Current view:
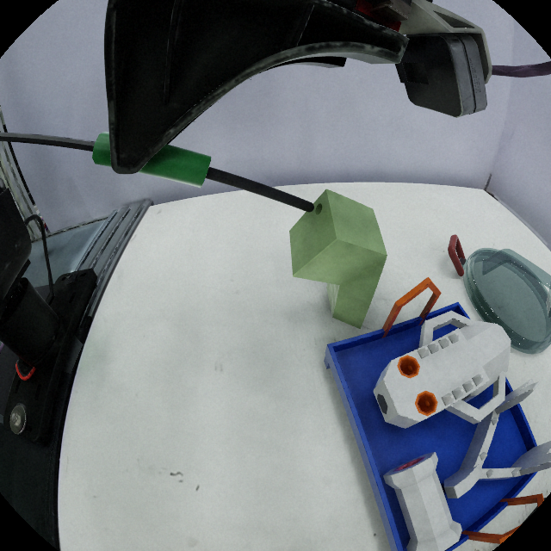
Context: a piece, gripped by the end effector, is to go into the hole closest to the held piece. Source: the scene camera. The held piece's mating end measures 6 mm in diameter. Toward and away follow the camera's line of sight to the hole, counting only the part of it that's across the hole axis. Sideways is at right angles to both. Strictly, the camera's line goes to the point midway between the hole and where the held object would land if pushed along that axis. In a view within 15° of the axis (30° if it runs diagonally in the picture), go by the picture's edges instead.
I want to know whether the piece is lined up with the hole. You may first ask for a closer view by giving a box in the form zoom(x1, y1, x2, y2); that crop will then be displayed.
zoom(250, 150, 350, 250)
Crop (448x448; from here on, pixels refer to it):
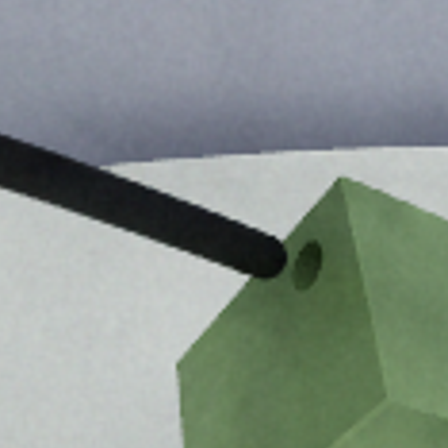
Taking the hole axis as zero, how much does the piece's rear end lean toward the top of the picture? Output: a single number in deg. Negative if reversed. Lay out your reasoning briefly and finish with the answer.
Leading end at (283, 264)
30 mm back along its center line: (72, 185)
If it were straight, that would be at (66, 195)
The difference has a component of 11.5 px toward the top of the picture
At about 8.54 px/mm, that's 11.5 / 8.54 = 1.3 mm
Its rear end leans asin(1.3 / 30) = 2° that way, so its leading end points toward the bottom of the picture
Answer: 2
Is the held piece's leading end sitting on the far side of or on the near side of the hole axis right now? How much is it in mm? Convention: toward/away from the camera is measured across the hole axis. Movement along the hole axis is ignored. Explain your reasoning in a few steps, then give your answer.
Leading end at (283, 264), hole at (307, 266)
Gap along the axis ≈ 2.0 mm
Pushed straight in, it lands at (295, 268)
Its miss has a component of 9.9 px to the far side
Scale that way ≈ 3.85 px/mm
Offset = 9.9 / 3.85 = 2.6 mm
Answer: 2.6 mm to the far side
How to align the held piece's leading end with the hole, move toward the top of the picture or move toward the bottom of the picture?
up
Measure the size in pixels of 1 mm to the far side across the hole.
3.9
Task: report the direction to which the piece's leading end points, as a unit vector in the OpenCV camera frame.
[0.88, 0.19, 0.44]
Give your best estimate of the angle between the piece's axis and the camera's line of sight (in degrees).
60
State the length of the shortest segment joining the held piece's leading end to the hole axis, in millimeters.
2.7
